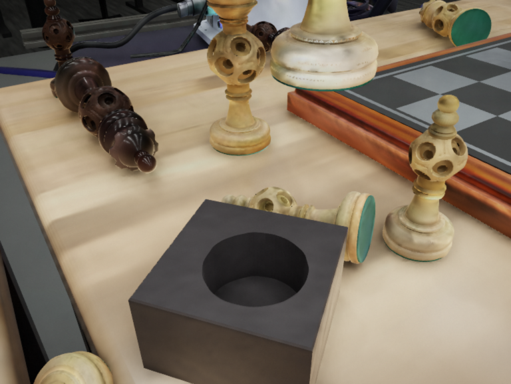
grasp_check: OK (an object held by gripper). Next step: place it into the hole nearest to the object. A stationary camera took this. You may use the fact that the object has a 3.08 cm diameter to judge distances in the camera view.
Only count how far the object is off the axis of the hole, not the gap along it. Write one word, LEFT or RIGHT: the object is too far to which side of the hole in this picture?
RIGHT
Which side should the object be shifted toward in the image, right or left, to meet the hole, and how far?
Left, 18.0 mm
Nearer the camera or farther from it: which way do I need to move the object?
Nearer the camera.
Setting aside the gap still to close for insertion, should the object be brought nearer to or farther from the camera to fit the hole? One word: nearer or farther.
nearer
